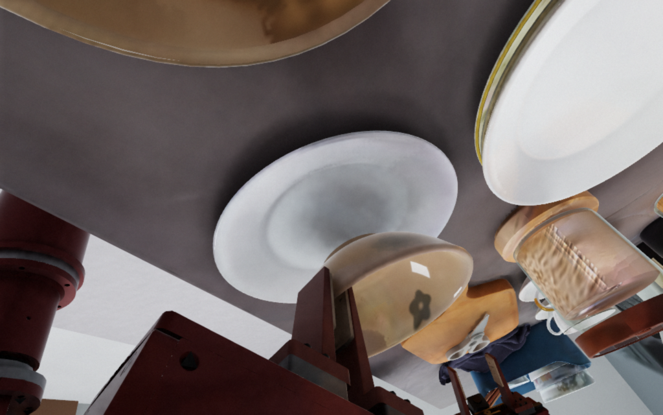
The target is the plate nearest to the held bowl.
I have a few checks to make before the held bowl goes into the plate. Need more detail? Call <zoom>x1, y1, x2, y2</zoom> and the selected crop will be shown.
<zoom>110, 15, 510, 415</zoom>
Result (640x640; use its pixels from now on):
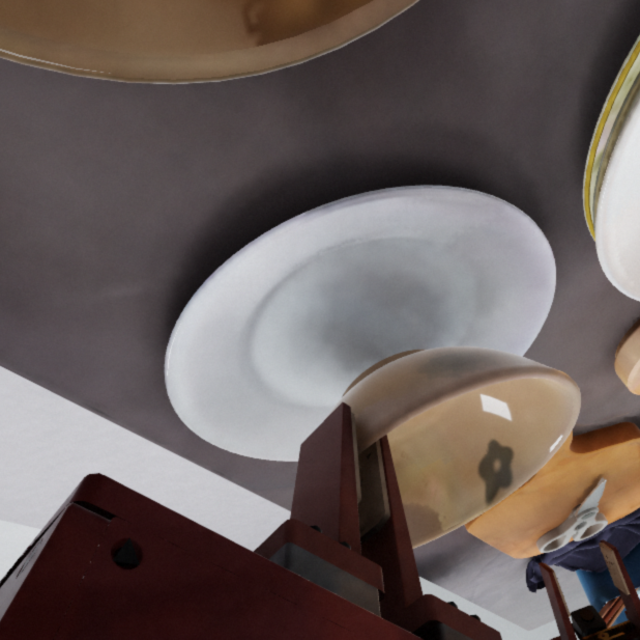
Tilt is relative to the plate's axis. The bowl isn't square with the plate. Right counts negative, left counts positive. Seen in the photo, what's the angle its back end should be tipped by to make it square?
6.2°
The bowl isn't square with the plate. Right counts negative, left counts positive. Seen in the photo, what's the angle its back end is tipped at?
-6.2°
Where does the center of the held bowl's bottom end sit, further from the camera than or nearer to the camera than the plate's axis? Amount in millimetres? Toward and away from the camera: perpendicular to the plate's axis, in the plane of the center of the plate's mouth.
24.3 mm further
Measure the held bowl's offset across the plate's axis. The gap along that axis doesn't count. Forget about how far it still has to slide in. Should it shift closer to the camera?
Yes
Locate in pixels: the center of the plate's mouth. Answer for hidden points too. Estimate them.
[374, 358]
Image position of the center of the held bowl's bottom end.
[394, 392]
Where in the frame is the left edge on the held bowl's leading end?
[339, 421]
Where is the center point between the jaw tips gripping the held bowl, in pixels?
[343, 439]
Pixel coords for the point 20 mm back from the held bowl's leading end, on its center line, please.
[413, 426]
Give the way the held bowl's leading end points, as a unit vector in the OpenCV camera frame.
[-0.38, -0.65, 0.66]
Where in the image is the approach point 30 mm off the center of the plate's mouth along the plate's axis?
[396, 414]
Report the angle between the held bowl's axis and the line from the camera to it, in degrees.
59.5
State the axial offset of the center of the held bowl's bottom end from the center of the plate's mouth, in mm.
6.0
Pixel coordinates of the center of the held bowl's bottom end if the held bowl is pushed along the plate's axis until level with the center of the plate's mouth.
[390, 382]
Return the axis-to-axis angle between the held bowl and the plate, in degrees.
6.3
